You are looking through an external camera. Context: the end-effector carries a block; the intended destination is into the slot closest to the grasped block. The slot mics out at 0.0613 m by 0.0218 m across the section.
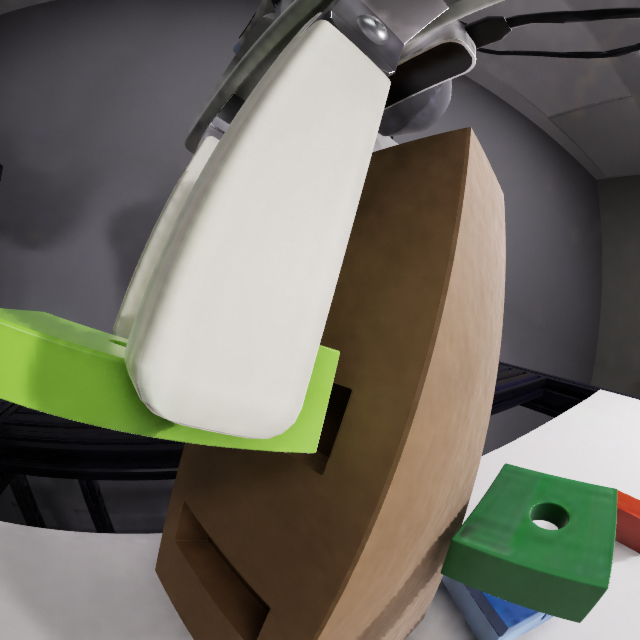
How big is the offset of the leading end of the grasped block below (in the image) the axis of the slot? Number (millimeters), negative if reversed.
-4.7
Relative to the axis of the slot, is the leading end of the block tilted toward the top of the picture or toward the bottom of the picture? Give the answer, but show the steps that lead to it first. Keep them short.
Leading end at (255, 378)
50 mm back along its center line: (59, 323)
If it were straight, that would be at (62, 308)
The difference has a component of 14.7 px toward the bottom of the picture
At about 4.92 px/mm, that's 14.7 / 4.92 = 3.0 mm
Its rear end leans asin(3.0 / 50) = 3° that way, so its leading end points toward the top of the picture
So: Up
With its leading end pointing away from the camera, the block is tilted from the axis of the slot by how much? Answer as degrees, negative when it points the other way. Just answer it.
-5
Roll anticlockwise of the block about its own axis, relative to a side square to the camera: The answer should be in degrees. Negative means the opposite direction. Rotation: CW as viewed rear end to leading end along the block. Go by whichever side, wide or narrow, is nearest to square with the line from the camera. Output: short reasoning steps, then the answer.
Across its leading end, its midline runs from (247, 414) to (265, 341)
Square to the camera, that would run from (248, 415) to (263, 341)
So it's rolled about 3° clockwise
So: -3
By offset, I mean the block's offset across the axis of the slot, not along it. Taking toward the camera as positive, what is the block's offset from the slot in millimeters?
8.5 mm
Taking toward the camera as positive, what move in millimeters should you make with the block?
-8.5 mm
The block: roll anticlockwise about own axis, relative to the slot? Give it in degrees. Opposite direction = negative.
+3
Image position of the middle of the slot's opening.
(264, 398)
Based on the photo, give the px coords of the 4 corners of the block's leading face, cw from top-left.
(223, 335), (342, 351), (318, 454), (209, 391)
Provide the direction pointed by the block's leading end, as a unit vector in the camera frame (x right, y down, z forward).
[0.74, 0.29, 0.60]
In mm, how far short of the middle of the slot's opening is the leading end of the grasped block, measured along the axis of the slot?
10.8 mm
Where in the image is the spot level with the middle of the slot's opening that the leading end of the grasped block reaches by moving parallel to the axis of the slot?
(286, 387)
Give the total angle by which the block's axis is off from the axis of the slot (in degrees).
6°
